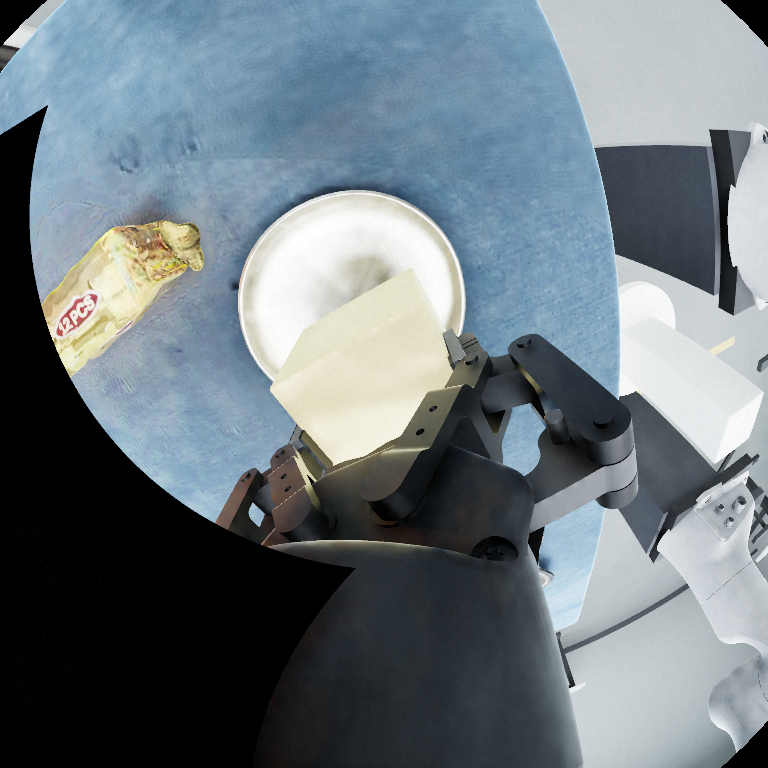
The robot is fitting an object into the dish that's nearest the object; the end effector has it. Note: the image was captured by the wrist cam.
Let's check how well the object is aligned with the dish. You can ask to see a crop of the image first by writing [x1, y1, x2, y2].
[90, 90, 510, 510]
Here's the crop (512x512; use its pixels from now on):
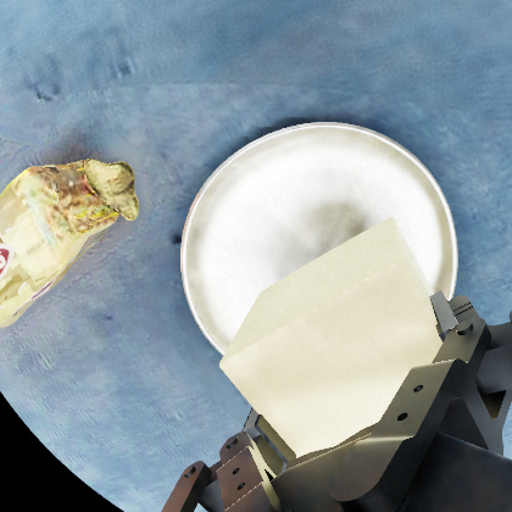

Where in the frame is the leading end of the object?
(361, 315)

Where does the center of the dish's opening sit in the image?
(321, 271)

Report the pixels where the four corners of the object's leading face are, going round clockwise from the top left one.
(259, 292), (392, 215), (458, 338), (336, 398)

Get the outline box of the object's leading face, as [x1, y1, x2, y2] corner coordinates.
[259, 215, 458, 398]

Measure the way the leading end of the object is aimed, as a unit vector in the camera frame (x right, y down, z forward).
[0.01, -0.49, 0.87]

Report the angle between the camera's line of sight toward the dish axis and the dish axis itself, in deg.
19°

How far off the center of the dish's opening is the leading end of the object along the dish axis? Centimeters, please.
0.59 cm

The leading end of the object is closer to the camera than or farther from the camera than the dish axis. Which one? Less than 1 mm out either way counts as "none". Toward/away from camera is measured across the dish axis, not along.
Farther

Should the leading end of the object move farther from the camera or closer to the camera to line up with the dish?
Closer

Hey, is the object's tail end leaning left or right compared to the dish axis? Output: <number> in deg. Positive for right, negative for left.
-5

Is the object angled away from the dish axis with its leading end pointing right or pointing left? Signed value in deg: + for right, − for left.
5

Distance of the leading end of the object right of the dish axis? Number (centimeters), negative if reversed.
1.66

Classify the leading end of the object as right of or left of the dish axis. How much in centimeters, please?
Right, 1.66 cm

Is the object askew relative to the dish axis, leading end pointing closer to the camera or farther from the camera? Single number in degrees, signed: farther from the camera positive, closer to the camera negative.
1

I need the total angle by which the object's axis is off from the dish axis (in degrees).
5°
